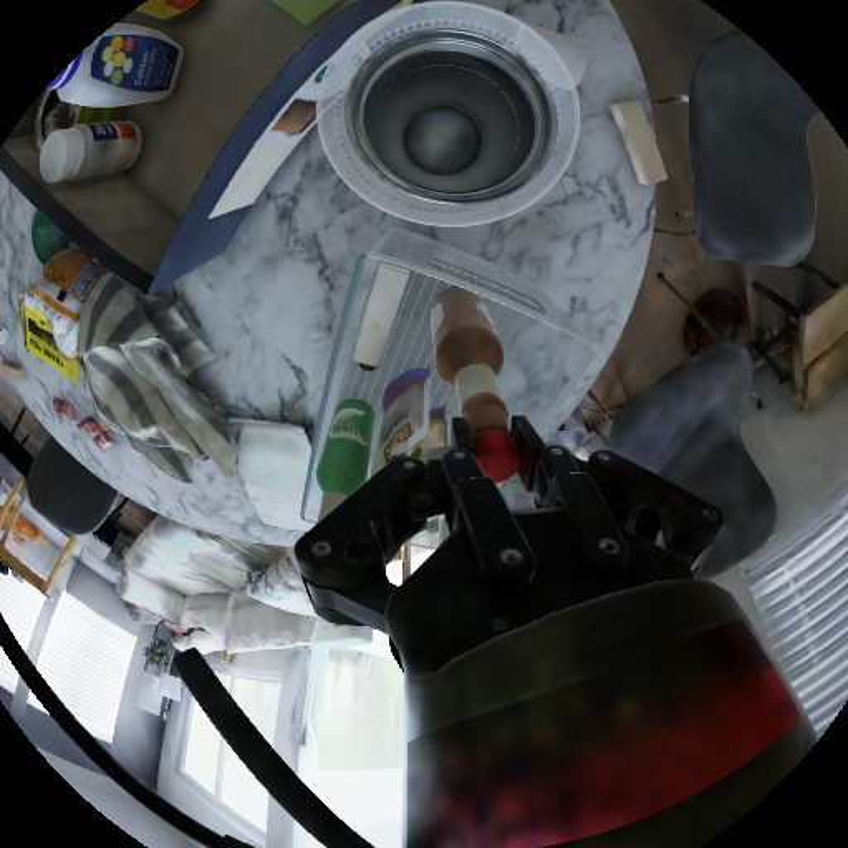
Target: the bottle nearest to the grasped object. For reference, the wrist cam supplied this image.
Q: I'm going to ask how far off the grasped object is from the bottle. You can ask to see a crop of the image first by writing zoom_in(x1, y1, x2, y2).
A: zoom_in(400, 340, 570, 510)
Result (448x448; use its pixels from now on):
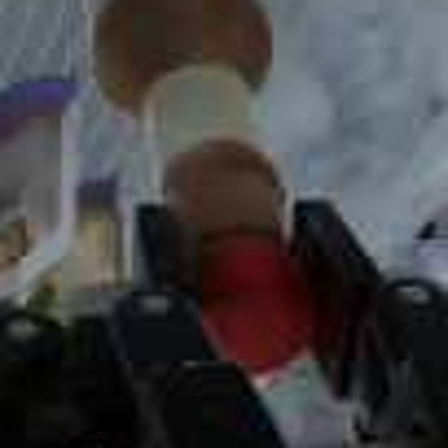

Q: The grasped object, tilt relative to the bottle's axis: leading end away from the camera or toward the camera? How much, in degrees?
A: 1 deg toward

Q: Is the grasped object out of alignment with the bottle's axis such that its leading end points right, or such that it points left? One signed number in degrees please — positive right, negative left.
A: 0

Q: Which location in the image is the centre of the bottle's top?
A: [235, 268]

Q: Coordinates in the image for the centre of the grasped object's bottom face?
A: [236, 287]

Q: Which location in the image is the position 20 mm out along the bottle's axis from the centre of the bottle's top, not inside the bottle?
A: [249, 346]

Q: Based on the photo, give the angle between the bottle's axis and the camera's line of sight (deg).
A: 44

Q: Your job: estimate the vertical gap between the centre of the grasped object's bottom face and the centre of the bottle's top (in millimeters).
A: 6.7

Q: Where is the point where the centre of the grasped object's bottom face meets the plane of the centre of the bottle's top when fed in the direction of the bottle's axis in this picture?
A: [232, 262]

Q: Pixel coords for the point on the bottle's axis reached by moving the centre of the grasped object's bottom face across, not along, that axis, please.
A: [239, 293]

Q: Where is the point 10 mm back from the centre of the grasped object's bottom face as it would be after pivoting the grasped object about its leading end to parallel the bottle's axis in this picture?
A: [244, 326]
